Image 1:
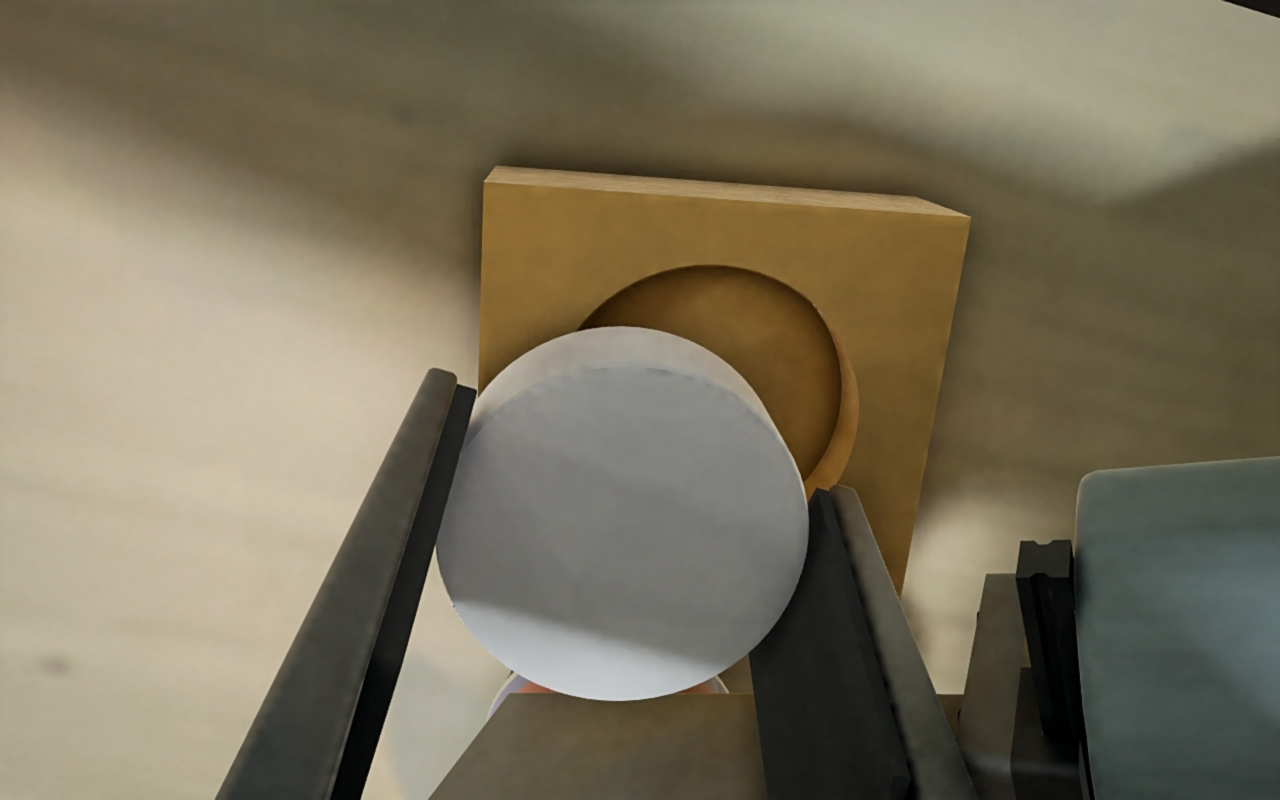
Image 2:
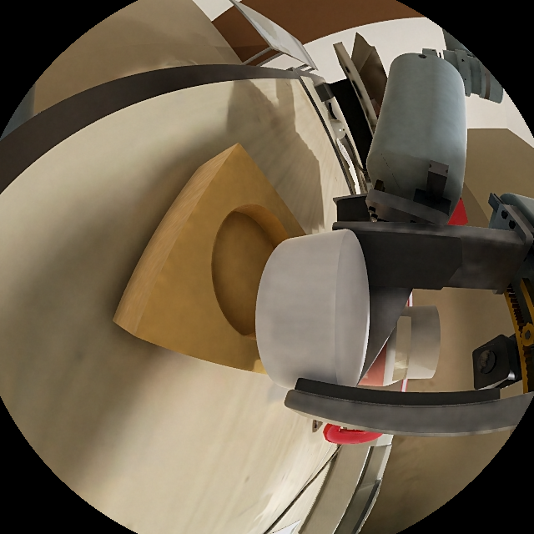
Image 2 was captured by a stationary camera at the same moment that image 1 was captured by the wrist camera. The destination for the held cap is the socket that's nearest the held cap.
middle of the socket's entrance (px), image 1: (703, 420)
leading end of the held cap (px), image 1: (618, 487)
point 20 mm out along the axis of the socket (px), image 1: (720, 464)
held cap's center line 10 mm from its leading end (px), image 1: (621, 514)
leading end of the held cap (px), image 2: (303, 313)
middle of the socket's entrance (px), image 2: (265, 270)
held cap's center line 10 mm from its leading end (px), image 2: (330, 313)
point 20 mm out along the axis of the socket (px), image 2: (311, 266)
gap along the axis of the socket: 16.6 mm
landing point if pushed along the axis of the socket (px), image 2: (264, 312)
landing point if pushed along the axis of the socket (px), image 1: (614, 448)
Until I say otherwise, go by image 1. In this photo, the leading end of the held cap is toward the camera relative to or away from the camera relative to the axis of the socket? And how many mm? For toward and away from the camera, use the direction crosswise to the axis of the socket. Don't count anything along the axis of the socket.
1.1 mm away
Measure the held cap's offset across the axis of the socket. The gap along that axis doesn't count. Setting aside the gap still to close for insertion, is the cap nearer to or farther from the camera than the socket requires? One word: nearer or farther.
farther
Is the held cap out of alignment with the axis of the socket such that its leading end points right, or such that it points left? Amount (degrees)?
0 degrees
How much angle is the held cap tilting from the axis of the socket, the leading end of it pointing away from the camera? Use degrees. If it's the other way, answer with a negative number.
0
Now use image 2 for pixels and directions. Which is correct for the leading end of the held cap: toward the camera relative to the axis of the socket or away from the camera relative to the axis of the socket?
toward
